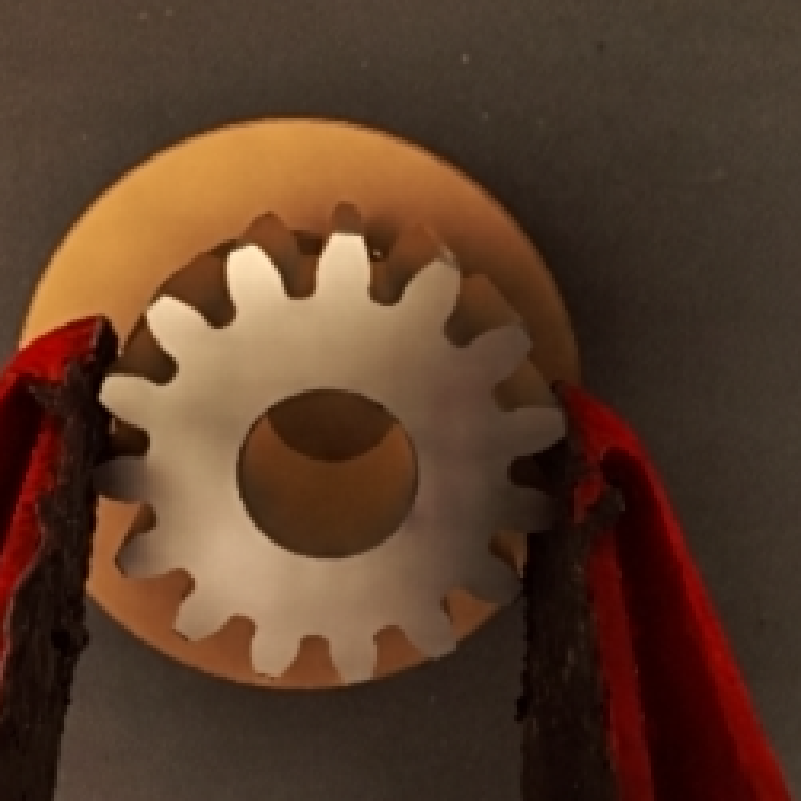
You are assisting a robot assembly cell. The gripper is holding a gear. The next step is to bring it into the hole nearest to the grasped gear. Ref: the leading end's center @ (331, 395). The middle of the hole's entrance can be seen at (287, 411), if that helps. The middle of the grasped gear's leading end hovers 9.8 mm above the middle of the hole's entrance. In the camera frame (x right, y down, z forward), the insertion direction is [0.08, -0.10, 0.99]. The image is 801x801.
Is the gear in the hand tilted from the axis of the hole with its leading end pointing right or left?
left
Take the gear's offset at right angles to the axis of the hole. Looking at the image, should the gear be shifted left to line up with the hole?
Yes
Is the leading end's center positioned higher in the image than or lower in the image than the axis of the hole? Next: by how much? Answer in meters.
higher, 0.0028 m
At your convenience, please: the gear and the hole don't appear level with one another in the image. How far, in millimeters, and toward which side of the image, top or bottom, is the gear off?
Toward the top, 2.8 mm
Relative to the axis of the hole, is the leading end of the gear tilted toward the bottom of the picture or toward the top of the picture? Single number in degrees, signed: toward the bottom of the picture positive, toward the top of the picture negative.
-11
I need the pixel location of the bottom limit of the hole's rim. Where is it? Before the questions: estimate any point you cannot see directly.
(288, 587)
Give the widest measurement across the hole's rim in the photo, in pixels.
358 px
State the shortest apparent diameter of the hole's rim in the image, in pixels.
350 px
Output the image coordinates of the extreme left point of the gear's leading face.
(141, 398)
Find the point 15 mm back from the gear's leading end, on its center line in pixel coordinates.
(329, 438)
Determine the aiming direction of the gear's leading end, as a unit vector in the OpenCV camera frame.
[0.00, -0.29, 0.96]
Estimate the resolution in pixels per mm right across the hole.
8.3
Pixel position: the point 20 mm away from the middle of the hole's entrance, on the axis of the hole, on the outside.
(259, 431)
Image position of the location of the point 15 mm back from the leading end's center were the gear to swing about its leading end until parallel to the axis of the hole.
(316, 409)
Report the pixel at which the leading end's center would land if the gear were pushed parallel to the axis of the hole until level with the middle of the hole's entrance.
(339, 388)
